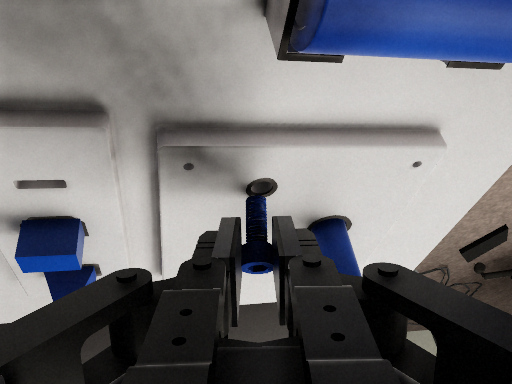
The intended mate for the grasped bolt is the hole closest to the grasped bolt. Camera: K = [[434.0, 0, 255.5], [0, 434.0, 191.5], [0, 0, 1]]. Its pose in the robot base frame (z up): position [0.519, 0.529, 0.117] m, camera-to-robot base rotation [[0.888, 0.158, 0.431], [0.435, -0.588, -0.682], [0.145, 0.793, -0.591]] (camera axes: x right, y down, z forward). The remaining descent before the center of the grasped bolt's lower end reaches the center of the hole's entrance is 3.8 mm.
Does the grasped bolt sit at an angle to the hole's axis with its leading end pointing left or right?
right
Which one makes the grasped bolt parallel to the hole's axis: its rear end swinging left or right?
right
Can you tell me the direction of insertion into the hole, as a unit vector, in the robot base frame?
[0.00, 0.00, -1.00]
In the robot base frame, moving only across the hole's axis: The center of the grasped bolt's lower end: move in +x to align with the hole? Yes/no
yes
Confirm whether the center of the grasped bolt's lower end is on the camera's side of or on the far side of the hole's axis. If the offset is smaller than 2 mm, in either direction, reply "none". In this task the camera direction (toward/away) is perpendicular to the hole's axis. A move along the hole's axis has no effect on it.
none
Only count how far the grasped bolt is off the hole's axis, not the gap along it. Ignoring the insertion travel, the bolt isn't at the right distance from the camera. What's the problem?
It's too far from the camera.
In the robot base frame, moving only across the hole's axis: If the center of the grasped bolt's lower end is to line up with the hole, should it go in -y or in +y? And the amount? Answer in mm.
3 mm +y
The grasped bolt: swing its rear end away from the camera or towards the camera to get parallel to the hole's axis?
towards
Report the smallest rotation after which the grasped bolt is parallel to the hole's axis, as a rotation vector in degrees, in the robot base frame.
[-9, 4, 0]
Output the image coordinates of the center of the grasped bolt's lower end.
[255, 199]
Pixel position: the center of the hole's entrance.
[261, 188]
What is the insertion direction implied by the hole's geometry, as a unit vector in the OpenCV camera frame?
[-0.15, -0.79, 0.59]
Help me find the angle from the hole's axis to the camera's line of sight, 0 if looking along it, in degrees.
53
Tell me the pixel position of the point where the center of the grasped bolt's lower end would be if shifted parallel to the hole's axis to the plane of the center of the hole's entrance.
[254, 191]
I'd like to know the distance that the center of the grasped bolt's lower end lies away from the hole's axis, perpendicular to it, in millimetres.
3
